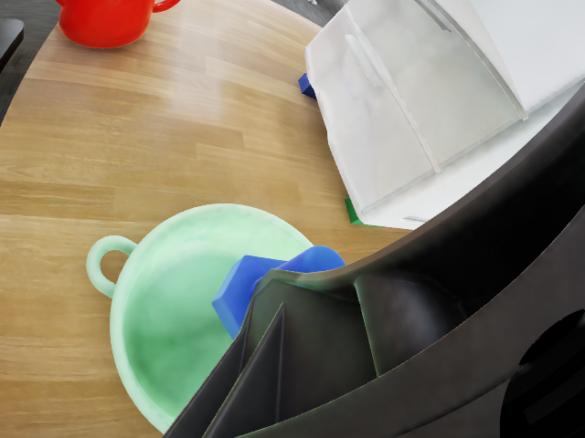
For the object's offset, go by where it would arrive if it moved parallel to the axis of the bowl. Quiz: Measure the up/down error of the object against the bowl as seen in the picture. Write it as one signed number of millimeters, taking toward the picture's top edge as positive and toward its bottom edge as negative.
+11.1 mm

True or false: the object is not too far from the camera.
True

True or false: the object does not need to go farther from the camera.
False

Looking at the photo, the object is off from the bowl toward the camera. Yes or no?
Yes

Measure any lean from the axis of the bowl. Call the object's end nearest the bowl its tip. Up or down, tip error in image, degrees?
Down 4°
